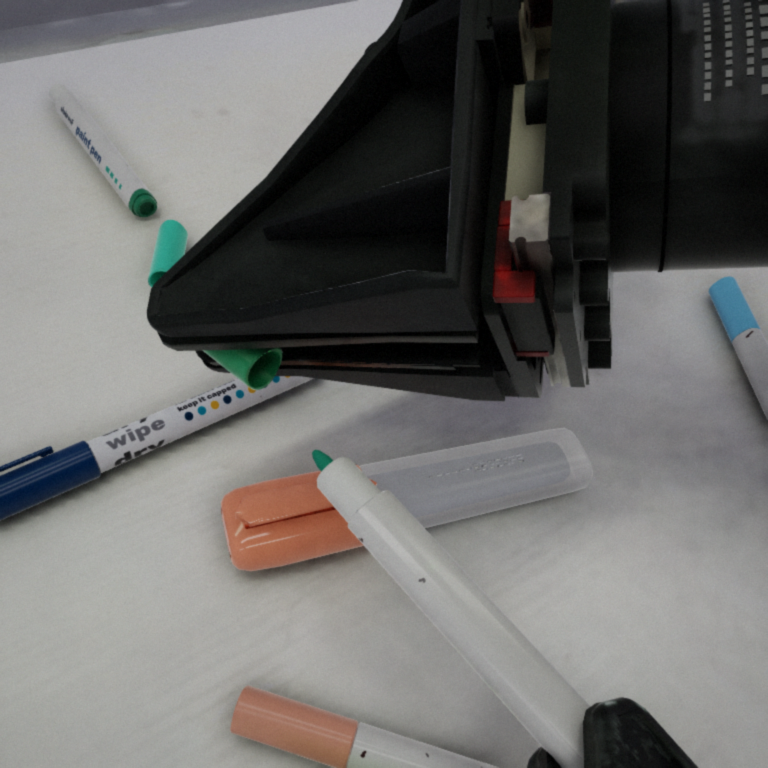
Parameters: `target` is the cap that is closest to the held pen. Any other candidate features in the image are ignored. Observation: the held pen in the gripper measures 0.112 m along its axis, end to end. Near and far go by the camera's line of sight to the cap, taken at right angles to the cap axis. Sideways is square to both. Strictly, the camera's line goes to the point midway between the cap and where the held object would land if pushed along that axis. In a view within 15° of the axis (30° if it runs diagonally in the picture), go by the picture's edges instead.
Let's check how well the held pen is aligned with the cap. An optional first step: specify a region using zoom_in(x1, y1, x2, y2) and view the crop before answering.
zoom_in(170, 310, 490, 630)
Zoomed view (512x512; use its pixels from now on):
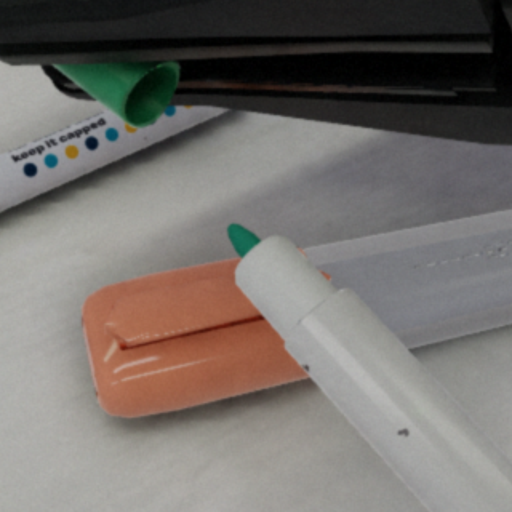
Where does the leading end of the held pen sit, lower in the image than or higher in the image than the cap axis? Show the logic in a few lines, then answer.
Leading end at x=229, y=225, cap at x=151, y=95
Gap along the axis ≈ 22.9 mm
Pushed straight in, it lands at x=119, y=137
Its miss has a component of 52.3 px toward the bottom of the picture
Scale that way ≈ 6.86 px/mm
Offset = 52.3 / 6.86 = 7.6 mm
Answer: Lower
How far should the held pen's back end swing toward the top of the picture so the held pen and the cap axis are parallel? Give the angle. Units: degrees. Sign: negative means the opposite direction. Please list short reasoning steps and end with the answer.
Leading end at x=229, y=225
30 mm back along its center line: x=375, y=385
If it were straight, that would be at x=394, y=357
The difference has a component of 34.9 px toward the bottom of the picture
At about 7.82 px/mm, that's 34.9 / 7.82 = 4.5 mm
Its back end leans asin(4.5 / 30) = 9° that way, so its leading end points toward the top of the picture
Answer: 9
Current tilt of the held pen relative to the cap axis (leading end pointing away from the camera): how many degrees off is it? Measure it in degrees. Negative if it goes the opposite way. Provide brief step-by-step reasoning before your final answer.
If it were straight, the held pen would be seen about 64° from end-on
It's seen about 70° from end-on
Its back end leans 70 - 64 = 6° further from the camera, so its leading end points nearer to the camera
Answer: -6
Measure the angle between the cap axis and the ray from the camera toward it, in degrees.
58
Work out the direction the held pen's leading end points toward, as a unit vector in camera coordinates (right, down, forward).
[-0.66, -0.66, 0.35]
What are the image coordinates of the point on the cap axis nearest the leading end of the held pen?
x=262, y=181
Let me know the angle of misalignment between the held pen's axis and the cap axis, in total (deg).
10
